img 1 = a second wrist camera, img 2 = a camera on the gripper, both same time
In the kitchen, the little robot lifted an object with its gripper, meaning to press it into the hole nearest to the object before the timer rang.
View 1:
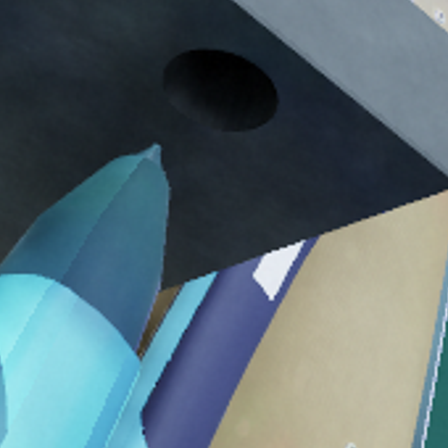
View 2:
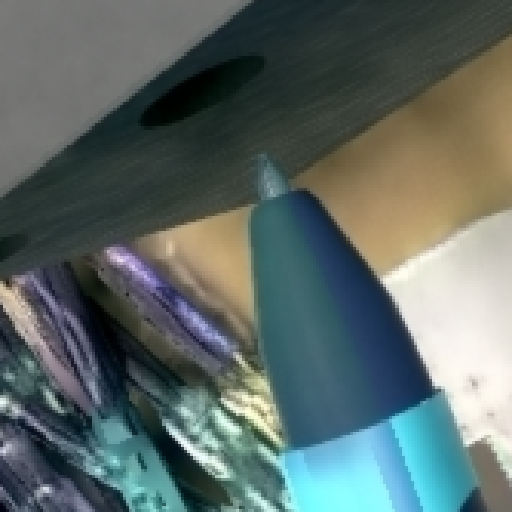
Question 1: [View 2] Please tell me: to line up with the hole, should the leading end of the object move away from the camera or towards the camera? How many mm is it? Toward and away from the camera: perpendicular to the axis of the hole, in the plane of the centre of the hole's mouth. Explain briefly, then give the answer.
View 2: leading end at (262, 154), hole at (203, 92)
View 1: leading end at (157, 147), hole at (218, 92)
Let g be the gap along the axis, d the offset away from view 2's camera, and s the offset to the right in view 2
s ≈ 2.2 mm
In view 2 it looks 8.7 mm out along the axis: 0.97 g + 0.23 d = 8.7
In view 1 it looks -4.6 mm across the axis (right is positive): -0.85 d + 0.53 s = -4.6
Solving: g = 7.4 mm, d = 6.8 mm
So: 6.8 mm towards
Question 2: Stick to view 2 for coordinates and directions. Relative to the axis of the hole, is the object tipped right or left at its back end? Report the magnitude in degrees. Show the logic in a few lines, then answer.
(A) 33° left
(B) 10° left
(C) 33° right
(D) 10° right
Leading end at (262, 154)
30 mm back along its center line: (354, 408)
If it were straight, that would be at (394, 390)
The difference has a component of 43.8 px left
At about 8.79 px/mm, that's 43.8 / 8.79 = 5.0 mm
Its back end leans asin(5.0 / 30) = 10° that way, so its leading end points right
So: B
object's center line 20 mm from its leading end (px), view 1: (91, 258)
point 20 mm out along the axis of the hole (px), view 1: (168, 218)
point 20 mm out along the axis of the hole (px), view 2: (299, 263)
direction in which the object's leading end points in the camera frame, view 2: [-0.33, -0.94, -0.11]
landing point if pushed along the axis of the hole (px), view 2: (229, 95)
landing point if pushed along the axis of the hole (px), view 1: (174, 105)
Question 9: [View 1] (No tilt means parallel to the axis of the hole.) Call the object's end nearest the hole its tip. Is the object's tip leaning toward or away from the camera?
It's leaning away from the camera.
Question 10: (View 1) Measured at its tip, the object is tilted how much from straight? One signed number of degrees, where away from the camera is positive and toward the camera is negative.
+8°
